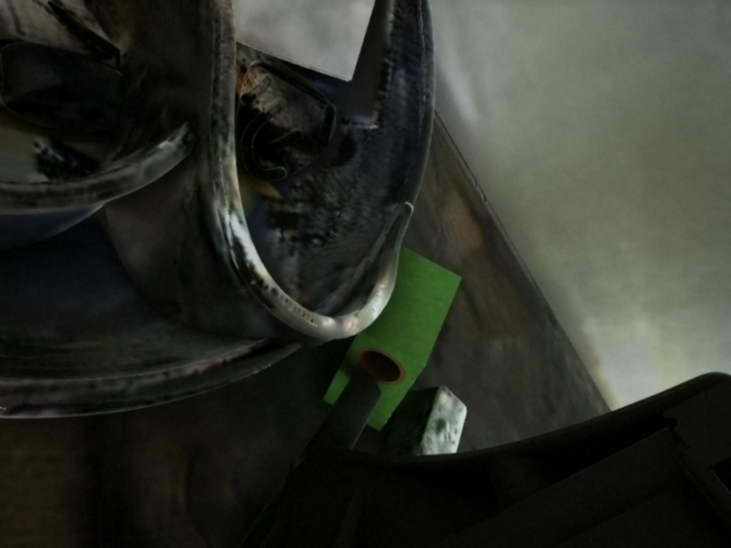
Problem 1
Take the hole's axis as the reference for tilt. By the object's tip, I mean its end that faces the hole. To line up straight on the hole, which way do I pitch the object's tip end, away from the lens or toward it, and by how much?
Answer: Away from the lens, 4°

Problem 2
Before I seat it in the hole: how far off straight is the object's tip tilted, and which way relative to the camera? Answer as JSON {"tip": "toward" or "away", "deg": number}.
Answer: {"tip": "toward", "deg": 4}

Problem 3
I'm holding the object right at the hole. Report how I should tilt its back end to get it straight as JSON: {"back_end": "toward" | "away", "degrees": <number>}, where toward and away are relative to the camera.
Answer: {"back_end": "toward", "degrees": 4}

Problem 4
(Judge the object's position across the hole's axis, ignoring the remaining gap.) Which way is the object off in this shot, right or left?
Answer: It's off to the left.

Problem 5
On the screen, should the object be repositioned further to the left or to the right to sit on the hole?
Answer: It should be repositioned further to the right.

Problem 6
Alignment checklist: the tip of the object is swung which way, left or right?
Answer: right

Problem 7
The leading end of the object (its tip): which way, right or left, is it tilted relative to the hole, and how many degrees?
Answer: Right, 5°

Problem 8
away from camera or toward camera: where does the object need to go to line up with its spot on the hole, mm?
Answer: toward camera, 9.3 mm
